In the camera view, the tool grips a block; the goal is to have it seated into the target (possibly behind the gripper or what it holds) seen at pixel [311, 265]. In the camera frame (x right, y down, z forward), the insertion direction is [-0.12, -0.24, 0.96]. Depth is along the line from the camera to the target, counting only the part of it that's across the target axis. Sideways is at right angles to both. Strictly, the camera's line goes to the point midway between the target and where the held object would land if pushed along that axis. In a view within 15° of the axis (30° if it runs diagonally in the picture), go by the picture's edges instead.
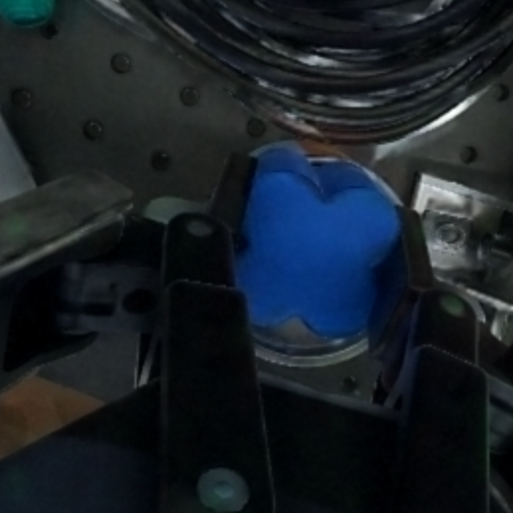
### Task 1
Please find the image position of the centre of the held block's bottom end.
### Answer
(303, 217)
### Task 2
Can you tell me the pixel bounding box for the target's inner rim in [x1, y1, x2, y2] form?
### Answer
[212, 167, 407, 355]
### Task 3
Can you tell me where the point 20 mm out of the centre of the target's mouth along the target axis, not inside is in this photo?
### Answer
(319, 286)
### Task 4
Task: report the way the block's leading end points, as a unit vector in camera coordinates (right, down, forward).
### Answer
[-0.06, -0.26, 0.96]
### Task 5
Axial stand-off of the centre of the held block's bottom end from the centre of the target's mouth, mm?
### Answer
2.1 mm
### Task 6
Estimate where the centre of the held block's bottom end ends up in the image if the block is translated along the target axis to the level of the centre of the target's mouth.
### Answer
(302, 216)
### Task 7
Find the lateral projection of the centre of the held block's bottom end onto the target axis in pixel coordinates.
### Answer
(312, 267)
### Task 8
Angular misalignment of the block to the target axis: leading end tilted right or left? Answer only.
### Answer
Right
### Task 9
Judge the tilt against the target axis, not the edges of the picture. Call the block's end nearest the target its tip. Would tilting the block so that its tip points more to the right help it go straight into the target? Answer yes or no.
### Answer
no
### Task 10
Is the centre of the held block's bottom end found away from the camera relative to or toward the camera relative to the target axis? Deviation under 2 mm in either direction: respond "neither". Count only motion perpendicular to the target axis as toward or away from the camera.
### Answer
Toward
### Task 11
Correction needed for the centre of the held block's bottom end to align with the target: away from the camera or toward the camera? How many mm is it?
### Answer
Away, 14.6 mm
